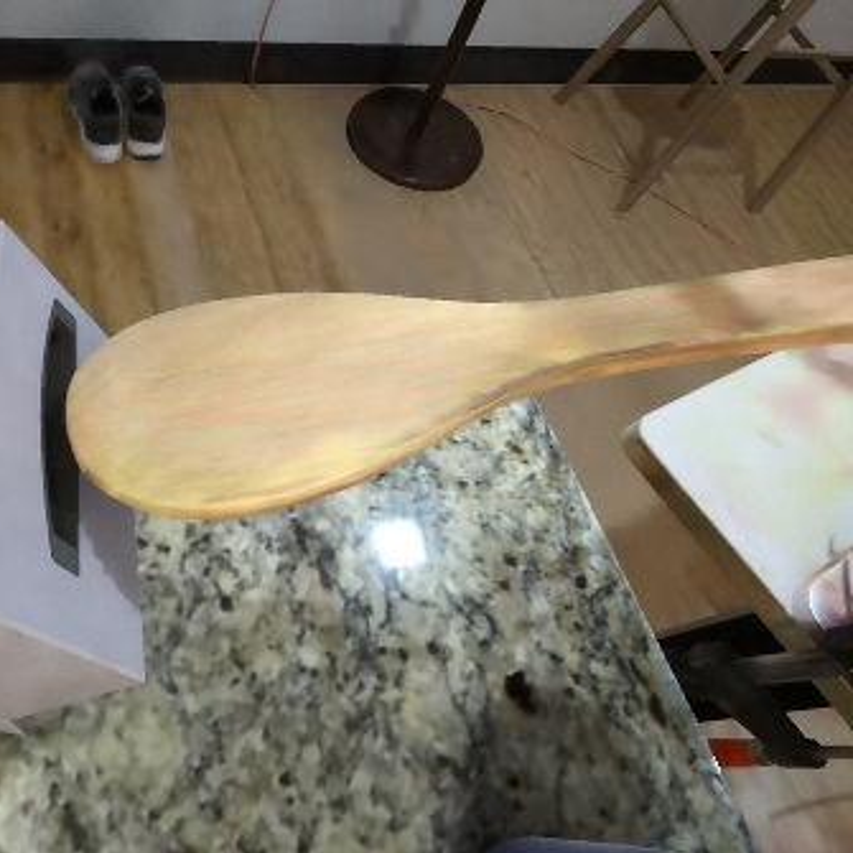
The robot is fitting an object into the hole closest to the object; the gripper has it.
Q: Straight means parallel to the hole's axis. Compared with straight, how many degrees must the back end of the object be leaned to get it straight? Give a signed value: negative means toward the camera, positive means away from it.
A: -16°
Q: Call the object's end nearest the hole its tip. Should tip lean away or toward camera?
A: away
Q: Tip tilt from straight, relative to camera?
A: 16° toward the camera.
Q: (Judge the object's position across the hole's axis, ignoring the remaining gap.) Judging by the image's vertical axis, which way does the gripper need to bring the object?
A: Up
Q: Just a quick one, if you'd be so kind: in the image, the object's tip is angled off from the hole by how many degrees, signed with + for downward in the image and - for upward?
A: -17°
